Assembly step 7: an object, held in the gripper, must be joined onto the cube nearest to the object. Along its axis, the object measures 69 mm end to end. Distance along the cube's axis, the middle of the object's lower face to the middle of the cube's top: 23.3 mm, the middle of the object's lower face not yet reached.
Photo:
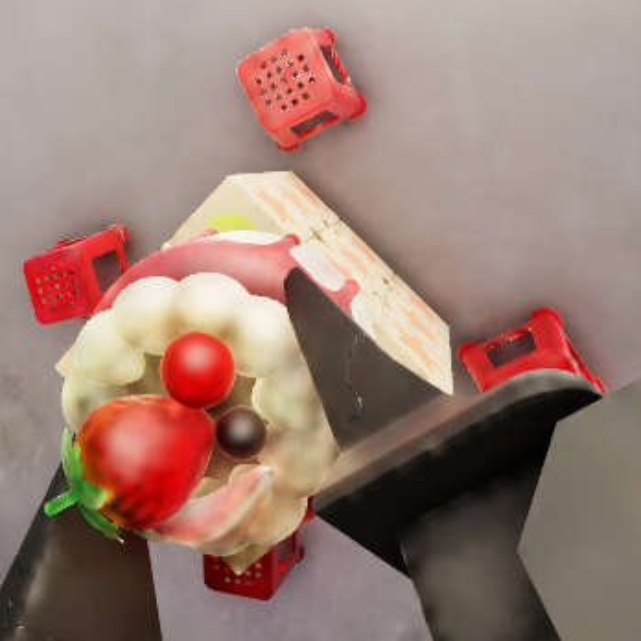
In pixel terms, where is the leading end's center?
(252,360)
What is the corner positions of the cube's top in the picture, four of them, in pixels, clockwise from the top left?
(227,172), (456,402), (235,579), (50,365)
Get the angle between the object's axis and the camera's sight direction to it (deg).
22 degrees
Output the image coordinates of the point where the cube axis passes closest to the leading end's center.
(206,408)
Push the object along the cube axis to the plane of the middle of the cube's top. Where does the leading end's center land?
(273,338)
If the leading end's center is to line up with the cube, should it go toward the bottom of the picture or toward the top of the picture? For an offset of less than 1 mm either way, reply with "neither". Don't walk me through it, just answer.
down
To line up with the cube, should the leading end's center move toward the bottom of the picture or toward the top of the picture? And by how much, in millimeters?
down, 14.7 mm
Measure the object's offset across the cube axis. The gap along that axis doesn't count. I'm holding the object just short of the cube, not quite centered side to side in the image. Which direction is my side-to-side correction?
Leftward.
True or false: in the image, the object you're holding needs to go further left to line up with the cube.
True
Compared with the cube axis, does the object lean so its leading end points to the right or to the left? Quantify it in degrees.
0 degrees
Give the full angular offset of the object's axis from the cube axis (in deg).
0 degrees
